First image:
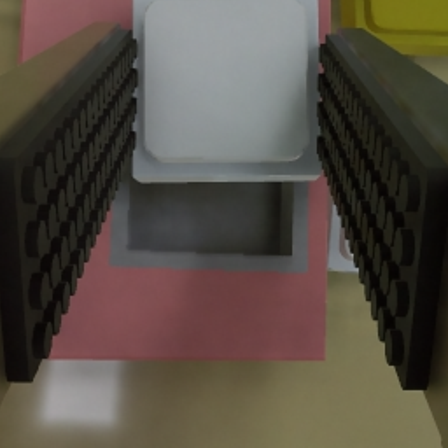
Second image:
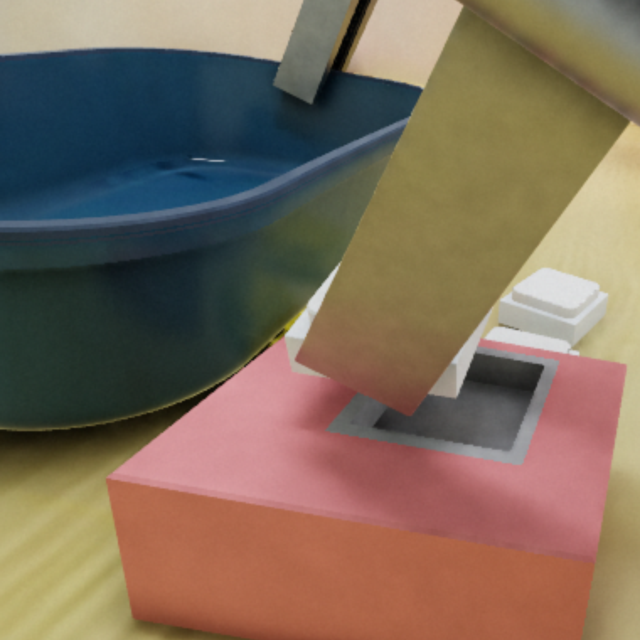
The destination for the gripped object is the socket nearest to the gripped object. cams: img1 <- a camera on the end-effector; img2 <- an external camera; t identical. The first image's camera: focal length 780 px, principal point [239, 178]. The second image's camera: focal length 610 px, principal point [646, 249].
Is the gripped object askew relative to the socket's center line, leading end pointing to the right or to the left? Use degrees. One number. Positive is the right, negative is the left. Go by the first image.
13.4

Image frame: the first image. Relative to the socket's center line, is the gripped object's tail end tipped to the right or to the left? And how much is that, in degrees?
Left, 13.4°

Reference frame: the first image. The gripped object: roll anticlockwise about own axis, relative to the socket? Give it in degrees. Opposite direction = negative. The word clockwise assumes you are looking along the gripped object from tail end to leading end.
2.6

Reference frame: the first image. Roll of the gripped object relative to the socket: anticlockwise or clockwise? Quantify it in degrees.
Anticlockwise, 2.6°

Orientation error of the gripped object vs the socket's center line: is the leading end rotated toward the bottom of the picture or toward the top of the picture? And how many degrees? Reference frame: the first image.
Up, 1.2°

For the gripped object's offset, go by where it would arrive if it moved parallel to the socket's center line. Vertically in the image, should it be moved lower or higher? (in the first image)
Lower

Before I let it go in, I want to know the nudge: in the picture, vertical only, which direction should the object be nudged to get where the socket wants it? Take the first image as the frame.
Down

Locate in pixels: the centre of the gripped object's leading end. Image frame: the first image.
[226, 94]

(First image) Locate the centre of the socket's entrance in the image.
[214, 169]

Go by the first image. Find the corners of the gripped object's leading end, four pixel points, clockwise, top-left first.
[139, 10], [312, 8], [316, 180], [139, 183]

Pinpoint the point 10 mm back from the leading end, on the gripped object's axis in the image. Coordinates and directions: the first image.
[226, 82]

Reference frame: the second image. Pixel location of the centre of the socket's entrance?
[457, 391]

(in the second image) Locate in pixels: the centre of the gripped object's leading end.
[405, 330]

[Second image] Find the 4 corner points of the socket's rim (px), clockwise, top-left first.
[415, 342], [545, 365], [510, 452], [348, 423]

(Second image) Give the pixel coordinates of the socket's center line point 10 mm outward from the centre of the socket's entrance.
[460, 352]

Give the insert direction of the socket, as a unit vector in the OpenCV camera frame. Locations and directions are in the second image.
[-0.17, 0.92, 0.36]

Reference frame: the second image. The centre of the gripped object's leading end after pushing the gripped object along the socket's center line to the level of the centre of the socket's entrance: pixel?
[403, 384]

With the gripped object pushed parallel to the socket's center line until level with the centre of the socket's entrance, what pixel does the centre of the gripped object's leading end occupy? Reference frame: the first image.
[211, 110]

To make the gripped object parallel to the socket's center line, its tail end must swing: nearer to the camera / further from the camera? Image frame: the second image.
Further

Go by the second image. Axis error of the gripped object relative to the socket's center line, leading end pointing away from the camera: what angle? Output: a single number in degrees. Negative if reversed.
13.2
